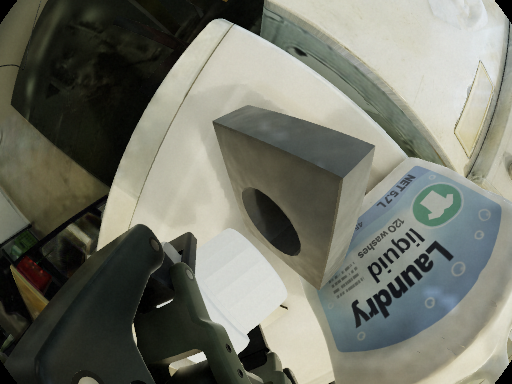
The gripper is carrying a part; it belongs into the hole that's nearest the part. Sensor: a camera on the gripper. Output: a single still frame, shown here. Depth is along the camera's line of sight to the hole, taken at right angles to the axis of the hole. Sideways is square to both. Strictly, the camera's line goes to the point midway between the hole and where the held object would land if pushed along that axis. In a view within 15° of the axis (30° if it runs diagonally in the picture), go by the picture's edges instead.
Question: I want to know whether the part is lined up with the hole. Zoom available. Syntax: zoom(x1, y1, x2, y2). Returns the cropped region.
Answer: zoom(190, 110, 450, 370)
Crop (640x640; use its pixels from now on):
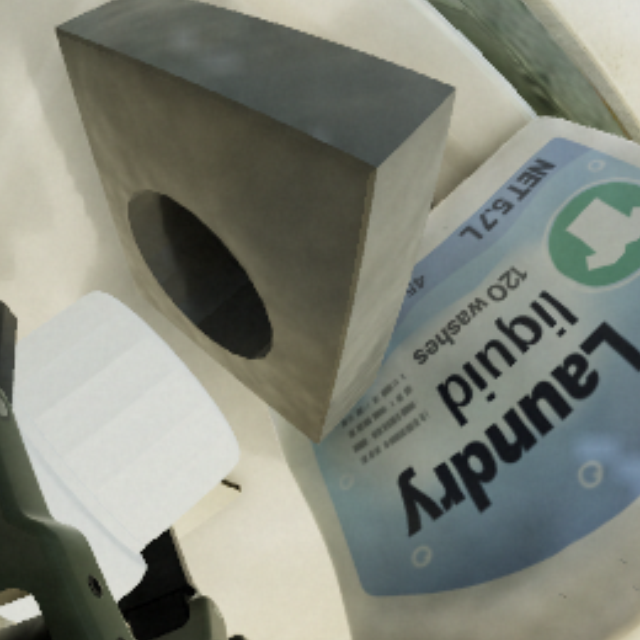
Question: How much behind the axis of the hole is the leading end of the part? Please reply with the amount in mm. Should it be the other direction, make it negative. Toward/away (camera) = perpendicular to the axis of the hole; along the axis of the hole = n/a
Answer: -7.0
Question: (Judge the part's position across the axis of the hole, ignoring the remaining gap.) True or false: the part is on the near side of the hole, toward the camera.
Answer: True
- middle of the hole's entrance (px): [194, 279]
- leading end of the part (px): [164, 377]
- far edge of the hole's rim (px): [173, 302]
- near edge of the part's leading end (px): [189, 366]
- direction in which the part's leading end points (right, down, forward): [0.75, -0.53, 0.38]
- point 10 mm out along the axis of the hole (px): [168, 300]
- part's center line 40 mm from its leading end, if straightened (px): [40, 474]
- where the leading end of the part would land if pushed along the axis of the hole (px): [237, 315]
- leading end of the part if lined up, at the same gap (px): [123, 335]
